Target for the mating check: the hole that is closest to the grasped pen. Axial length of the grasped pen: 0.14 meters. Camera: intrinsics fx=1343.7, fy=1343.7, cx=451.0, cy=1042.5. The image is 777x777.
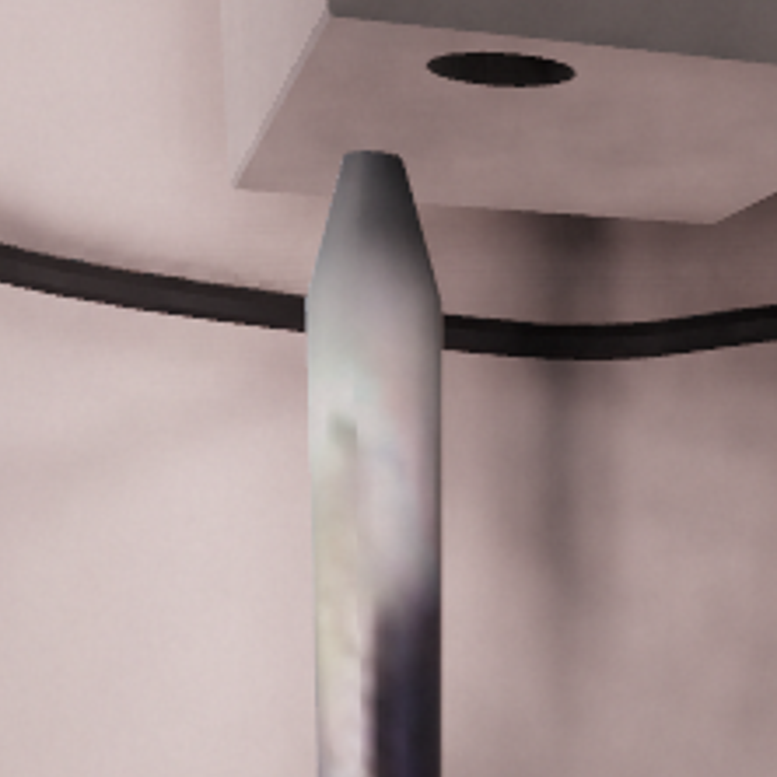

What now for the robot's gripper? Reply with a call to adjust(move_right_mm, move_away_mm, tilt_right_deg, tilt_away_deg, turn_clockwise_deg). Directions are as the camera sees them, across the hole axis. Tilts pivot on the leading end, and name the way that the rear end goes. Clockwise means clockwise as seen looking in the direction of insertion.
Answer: adjust(9.9, 0.2, 0, 6, 0)

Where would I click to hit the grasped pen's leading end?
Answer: (373, 157)

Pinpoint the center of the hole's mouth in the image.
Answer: (501, 70)

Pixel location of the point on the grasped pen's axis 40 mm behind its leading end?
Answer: (381, 692)

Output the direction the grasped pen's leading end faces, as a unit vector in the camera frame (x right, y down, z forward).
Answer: [0.00, -0.97, -0.23]

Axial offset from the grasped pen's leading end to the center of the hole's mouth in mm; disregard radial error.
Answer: 5.8 mm

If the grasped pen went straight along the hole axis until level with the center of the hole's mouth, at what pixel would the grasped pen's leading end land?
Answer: (371, 69)

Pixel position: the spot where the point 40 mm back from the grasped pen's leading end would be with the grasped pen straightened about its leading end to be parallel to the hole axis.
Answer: (383, 691)

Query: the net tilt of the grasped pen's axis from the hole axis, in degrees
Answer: 6°
